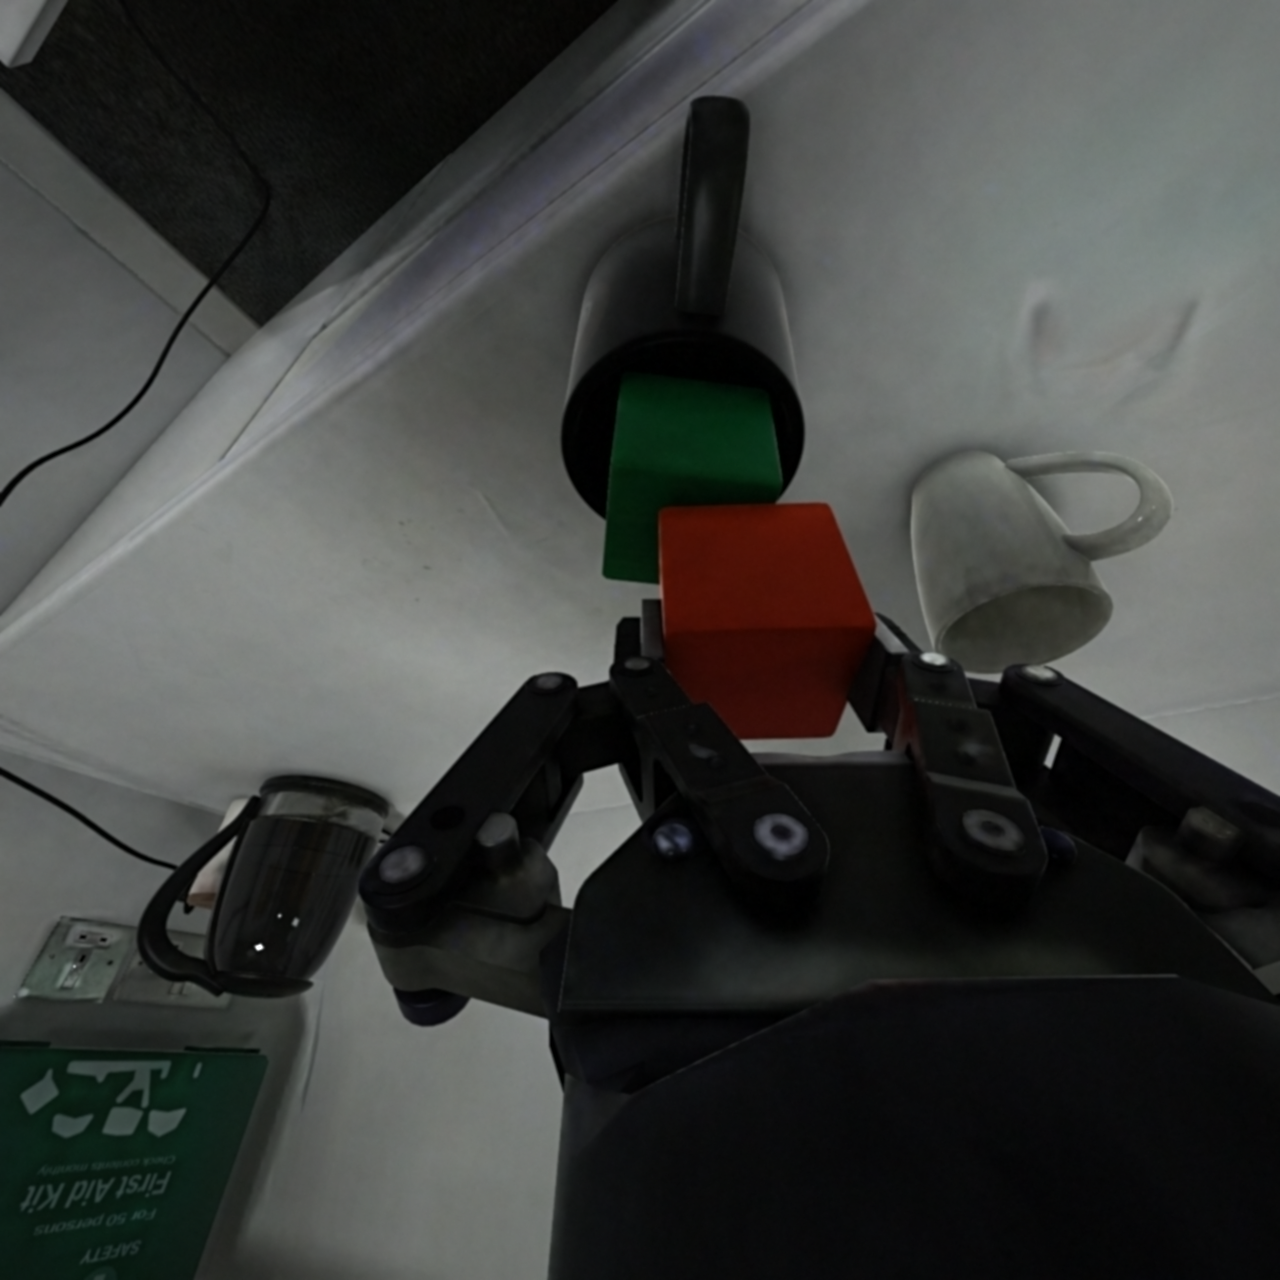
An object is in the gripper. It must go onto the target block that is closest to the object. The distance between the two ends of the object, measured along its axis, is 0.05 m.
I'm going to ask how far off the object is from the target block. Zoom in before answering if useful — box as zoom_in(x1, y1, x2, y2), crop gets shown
zoom_in(550, 290, 1050, 790)
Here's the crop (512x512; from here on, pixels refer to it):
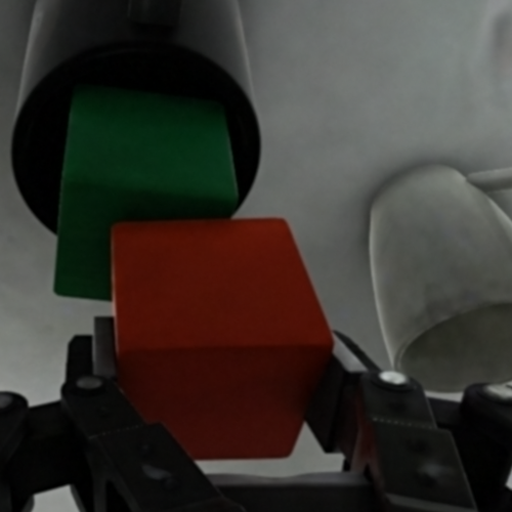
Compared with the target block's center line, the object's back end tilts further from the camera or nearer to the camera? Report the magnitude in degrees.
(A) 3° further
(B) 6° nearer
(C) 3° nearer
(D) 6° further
B
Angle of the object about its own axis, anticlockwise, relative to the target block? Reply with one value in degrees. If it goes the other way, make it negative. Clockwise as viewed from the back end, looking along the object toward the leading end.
9
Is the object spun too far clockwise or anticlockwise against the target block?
anticlockwise
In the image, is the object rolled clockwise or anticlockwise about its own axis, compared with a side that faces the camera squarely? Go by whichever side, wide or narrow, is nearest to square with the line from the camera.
clockwise
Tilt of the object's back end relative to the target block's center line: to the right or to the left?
right
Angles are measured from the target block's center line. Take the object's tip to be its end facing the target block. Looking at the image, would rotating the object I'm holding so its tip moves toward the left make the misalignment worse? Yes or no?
Yes
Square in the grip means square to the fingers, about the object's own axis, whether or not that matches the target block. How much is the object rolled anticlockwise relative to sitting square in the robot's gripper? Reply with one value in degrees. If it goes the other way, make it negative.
1
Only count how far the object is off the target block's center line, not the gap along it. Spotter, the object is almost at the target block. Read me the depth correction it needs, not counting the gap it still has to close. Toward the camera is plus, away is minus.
+10 mm
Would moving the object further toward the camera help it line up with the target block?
Yes
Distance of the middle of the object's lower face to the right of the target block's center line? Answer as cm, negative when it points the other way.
1.6
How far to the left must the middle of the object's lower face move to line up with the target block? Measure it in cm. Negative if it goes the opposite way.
1.6
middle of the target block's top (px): [136, 253]
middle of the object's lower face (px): [190, 283]
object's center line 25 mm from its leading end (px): [201, 341]
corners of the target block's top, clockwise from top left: [61, 177], [240, 199], [195, 313], [51, 297]
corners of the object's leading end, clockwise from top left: [111, 221], [286, 215], [256, 335], [113, 339]
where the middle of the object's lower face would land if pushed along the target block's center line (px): [190, 274]
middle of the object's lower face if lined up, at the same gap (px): [136, 263]
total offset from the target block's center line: 1.9 cm
